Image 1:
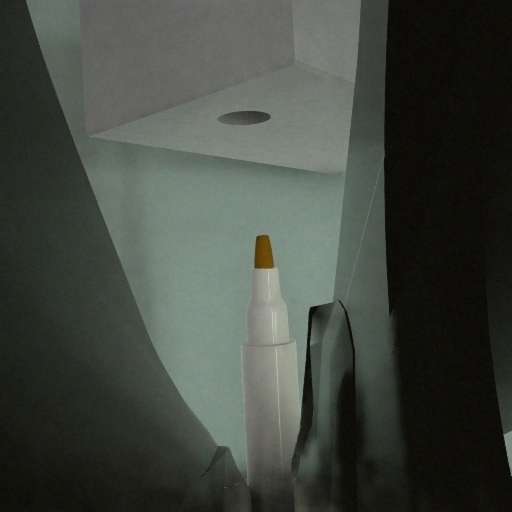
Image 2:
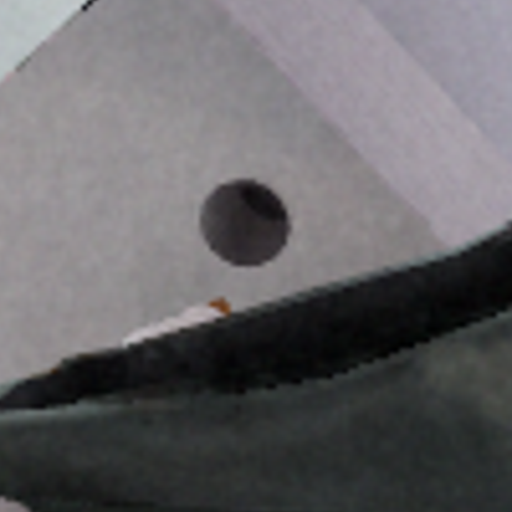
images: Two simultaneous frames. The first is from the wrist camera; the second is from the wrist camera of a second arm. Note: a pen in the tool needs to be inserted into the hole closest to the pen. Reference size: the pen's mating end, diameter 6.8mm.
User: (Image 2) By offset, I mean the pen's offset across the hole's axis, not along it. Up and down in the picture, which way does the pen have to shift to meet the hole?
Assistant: Up
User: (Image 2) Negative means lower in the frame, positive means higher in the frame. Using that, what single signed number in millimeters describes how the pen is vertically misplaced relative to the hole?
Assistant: -1.9 mm
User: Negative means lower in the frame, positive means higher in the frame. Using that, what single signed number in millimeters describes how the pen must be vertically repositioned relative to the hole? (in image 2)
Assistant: +1.9 mm
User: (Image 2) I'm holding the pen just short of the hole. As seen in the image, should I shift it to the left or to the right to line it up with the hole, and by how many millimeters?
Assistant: To the left, 2.7 mm
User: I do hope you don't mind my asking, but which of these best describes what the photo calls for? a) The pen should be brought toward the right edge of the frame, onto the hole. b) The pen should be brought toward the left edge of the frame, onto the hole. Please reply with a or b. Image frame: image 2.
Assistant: b
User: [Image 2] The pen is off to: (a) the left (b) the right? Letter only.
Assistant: b
